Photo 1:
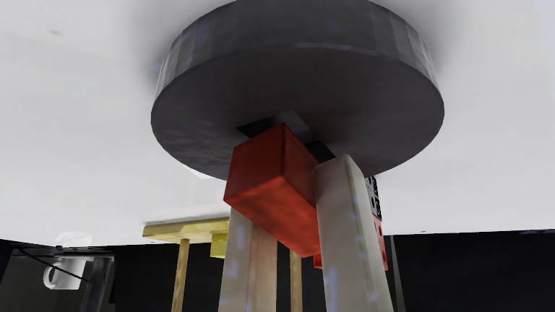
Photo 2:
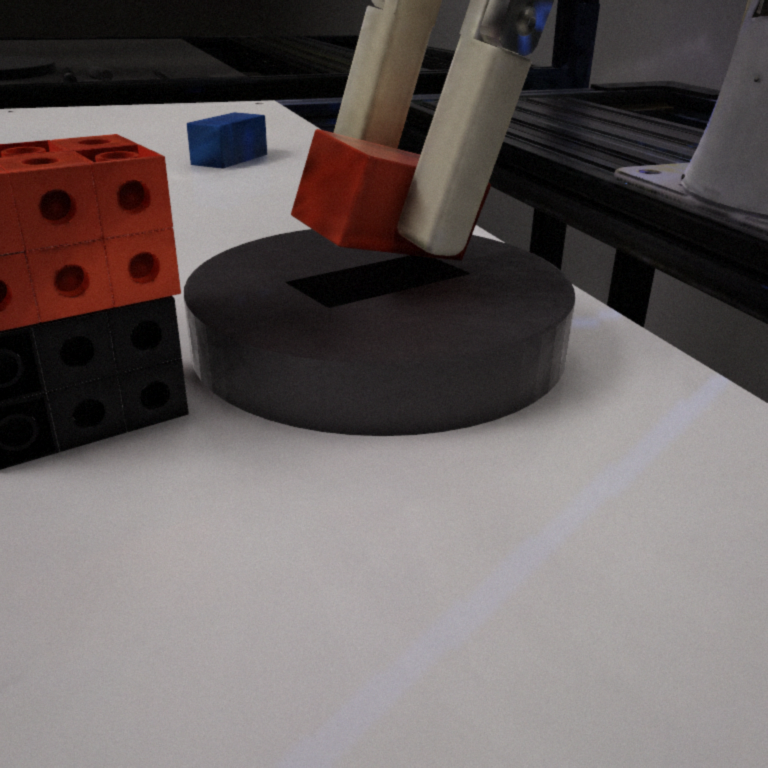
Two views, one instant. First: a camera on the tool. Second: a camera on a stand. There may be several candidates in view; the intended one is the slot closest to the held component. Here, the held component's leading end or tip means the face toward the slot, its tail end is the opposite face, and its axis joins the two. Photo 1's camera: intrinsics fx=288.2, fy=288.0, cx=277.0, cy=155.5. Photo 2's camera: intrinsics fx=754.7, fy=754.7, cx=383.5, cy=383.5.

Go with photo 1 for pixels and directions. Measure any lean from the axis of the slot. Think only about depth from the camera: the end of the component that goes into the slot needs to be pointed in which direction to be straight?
Toward the camera
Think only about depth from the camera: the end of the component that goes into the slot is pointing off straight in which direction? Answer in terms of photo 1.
Away from the camera
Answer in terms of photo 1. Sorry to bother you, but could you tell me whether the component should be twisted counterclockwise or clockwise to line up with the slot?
Clockwise
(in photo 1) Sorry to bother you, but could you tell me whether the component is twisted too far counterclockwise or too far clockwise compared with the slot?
Counterclockwise
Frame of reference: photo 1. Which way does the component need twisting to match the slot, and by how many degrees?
Clockwise, 5°
